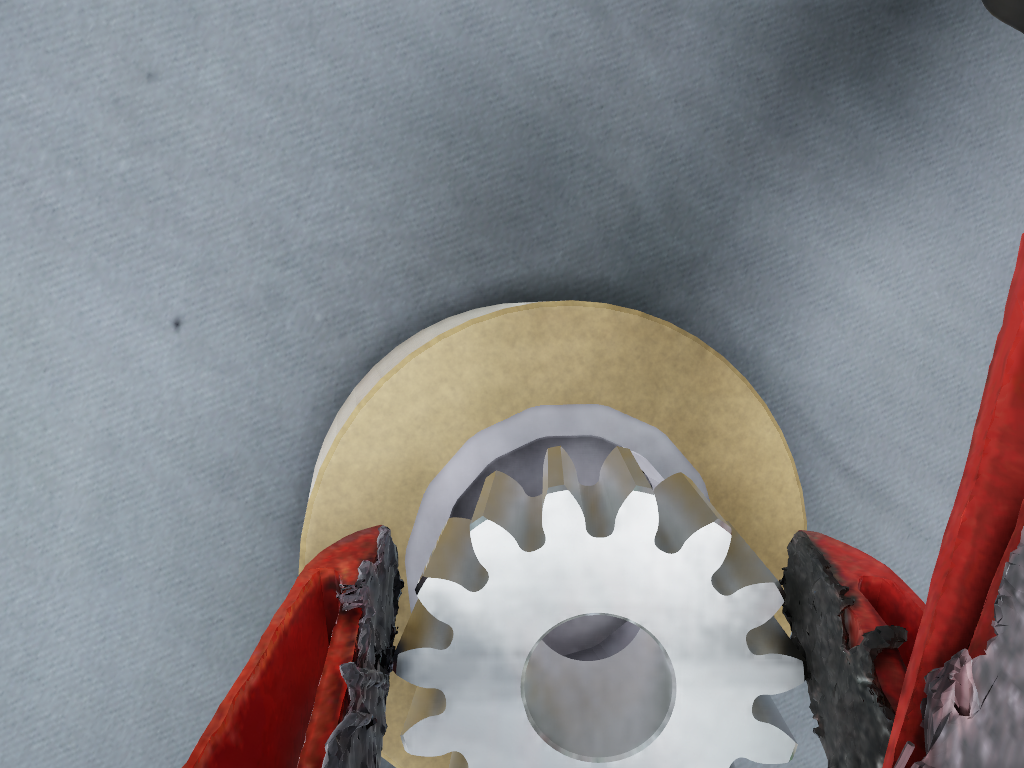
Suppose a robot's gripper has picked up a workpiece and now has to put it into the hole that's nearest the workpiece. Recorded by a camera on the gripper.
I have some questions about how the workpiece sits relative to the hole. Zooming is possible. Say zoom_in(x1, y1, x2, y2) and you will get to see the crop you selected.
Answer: zoom_in(290, 148, 910, 768)
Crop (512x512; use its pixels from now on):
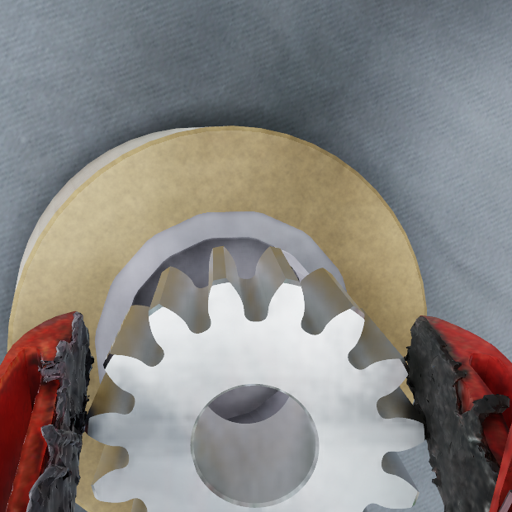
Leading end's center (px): (245,376)
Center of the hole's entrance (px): (229,343)
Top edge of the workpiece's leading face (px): (246,243)
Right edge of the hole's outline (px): (331,337)
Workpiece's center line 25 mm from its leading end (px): (254,444)
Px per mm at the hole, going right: 4.9
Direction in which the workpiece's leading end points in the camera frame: [0.04, -0.09, 1.00]
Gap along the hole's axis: 29 mm
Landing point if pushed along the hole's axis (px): (205,328)
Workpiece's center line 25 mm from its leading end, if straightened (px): (299,442)

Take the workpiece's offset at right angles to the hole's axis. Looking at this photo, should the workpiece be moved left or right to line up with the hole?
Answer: It should be moved right.

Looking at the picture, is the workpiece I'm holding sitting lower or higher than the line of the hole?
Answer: higher

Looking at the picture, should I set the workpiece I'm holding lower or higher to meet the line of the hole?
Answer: lower

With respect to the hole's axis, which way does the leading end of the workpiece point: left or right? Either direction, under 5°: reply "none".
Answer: Right

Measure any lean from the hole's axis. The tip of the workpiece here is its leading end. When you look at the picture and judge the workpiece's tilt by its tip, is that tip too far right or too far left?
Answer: The tip is too far right.
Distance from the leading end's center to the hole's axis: 6 mm
